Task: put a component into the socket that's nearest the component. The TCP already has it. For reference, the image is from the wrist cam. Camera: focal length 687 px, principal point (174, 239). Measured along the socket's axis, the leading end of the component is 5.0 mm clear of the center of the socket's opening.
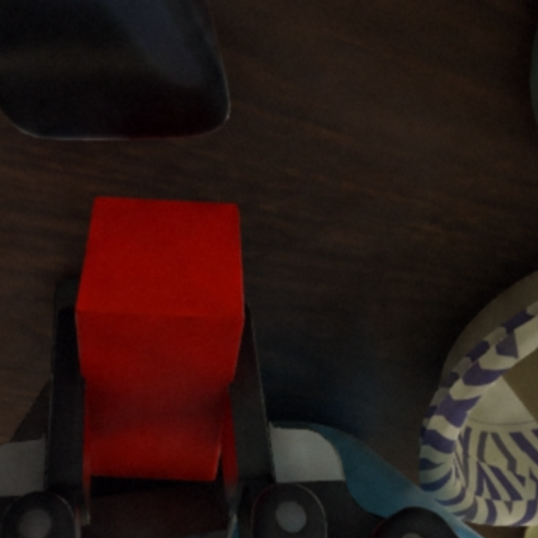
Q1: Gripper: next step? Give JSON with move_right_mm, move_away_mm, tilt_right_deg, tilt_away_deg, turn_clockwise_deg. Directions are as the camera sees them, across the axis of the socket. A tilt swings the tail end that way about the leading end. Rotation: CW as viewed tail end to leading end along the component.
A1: {"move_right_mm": -4.5, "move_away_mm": 0.0, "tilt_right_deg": 0, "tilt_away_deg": 6, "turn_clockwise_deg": -12}
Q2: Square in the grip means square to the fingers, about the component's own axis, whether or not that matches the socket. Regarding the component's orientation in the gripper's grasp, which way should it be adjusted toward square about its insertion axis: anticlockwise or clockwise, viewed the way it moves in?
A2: Anticlockwise
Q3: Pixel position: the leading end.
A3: (155, 422)
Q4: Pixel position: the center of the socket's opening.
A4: (136, 434)
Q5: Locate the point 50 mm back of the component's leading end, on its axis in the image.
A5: (161, 285)
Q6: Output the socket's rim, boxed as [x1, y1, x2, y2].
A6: [71, 379, 208, 499]
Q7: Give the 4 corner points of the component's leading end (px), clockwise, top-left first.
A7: (102, 368), (213, 374), (215, 483), (89, 477)
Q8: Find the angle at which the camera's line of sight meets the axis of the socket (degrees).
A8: 35 deg
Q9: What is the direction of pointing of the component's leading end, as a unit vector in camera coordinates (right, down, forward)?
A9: [-0.04, 0.71, 0.70]
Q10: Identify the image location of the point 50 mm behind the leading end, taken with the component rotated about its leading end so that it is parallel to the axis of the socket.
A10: (164, 265)
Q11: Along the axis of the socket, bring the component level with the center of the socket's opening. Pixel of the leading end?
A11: (154, 435)
